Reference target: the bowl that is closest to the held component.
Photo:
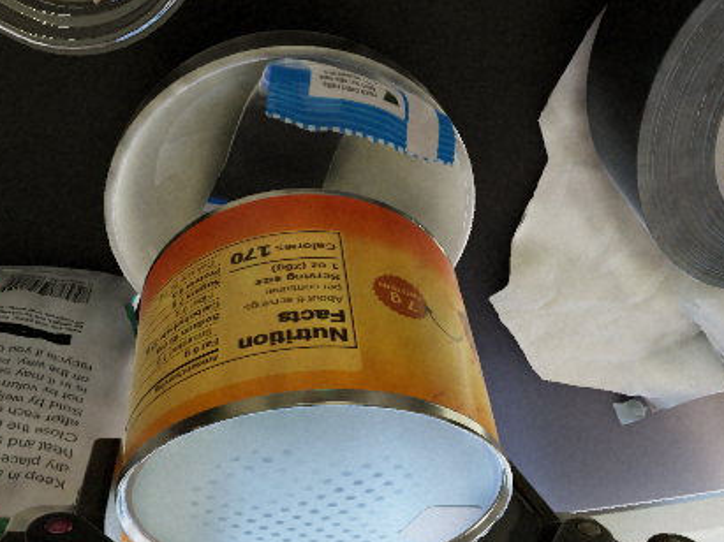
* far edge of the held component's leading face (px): (310, 407)
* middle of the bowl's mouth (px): (292, 223)
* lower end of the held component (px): (300, 315)
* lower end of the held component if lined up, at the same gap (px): (302, 315)

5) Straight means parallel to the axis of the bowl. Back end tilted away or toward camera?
away

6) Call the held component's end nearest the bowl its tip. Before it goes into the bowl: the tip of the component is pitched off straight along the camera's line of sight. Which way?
Toward the lens
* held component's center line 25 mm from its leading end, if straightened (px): (307, 385)
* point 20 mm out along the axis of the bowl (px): (296, 263)
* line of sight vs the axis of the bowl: 35 deg
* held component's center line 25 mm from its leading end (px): (306, 391)
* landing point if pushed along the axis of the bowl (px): (290, 224)
